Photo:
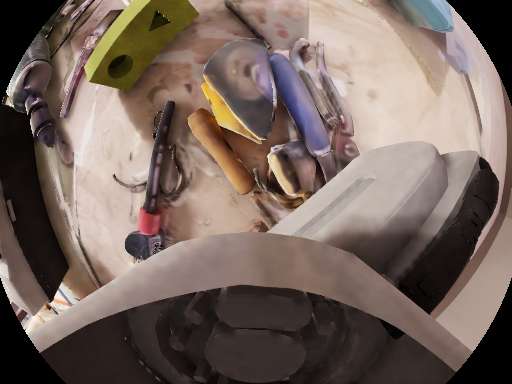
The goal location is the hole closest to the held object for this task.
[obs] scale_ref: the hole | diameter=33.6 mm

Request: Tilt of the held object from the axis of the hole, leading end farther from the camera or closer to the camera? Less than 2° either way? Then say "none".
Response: Closer
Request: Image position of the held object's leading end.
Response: (244, 230)
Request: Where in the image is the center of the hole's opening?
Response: (120, 67)
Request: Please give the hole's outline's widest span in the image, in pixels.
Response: 29 px
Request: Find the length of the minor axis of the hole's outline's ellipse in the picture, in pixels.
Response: 20 px
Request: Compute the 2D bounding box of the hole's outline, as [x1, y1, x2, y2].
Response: [107, 54, 133, 78]
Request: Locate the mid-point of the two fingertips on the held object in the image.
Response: (261, 245)
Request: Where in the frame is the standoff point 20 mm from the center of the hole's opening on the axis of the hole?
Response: (125, 75)
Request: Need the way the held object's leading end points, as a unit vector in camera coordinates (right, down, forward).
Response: [-0.62, -0.72, -0.32]
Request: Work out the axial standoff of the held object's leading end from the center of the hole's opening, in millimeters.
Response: 231.4 mm
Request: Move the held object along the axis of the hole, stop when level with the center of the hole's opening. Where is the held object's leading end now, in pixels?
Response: (125, 63)
